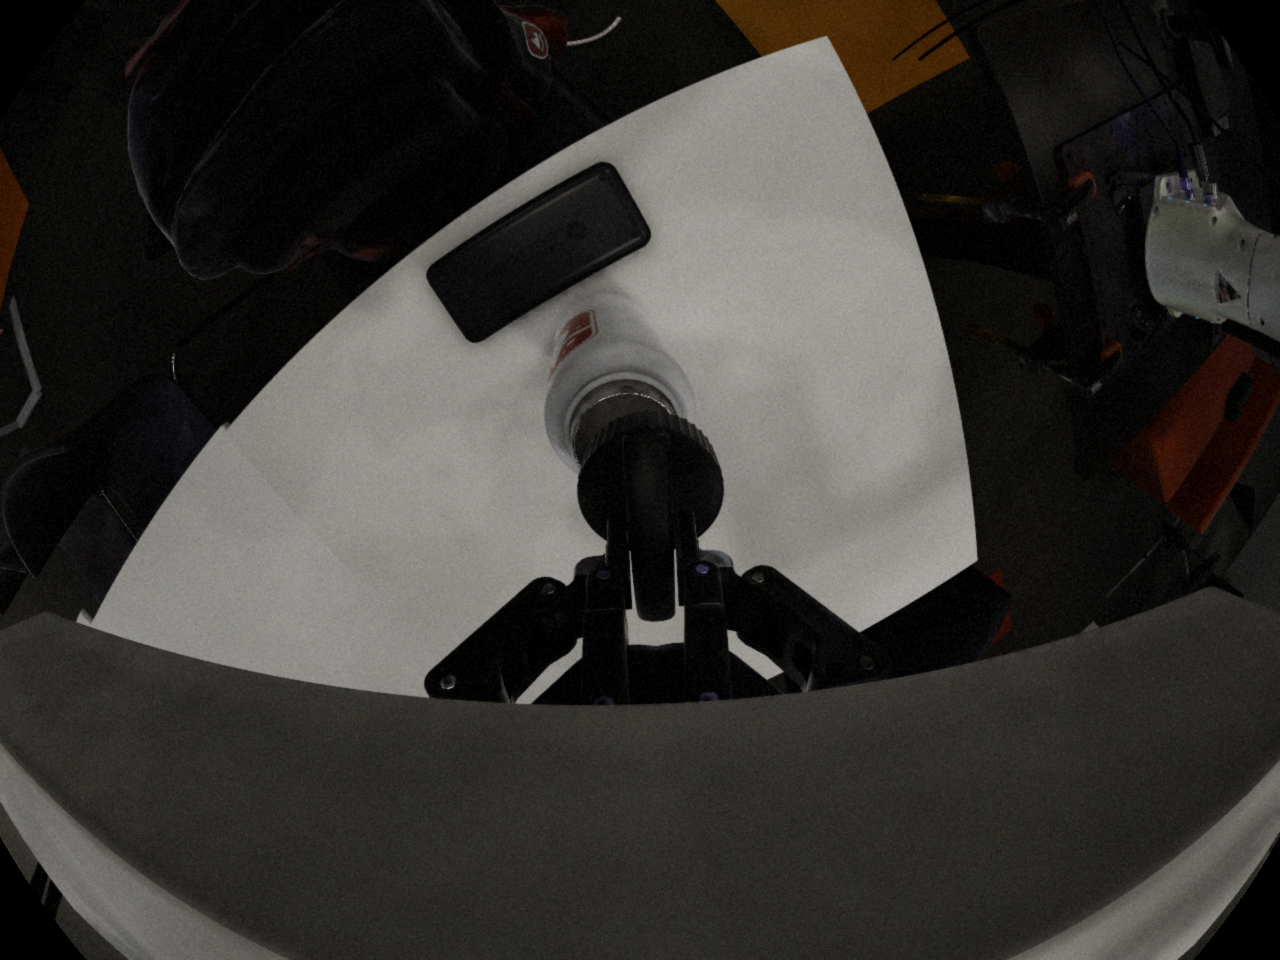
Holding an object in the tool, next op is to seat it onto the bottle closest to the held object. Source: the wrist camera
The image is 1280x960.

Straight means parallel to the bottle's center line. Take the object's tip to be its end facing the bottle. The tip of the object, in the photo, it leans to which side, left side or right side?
right
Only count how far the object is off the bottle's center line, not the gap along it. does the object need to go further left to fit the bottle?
yes
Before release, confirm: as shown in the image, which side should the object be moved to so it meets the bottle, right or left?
Left
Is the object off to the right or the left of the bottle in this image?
The right
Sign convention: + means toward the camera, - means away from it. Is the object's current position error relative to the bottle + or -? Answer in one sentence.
The error is -.
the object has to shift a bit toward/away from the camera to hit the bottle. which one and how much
toward, 9.8 mm
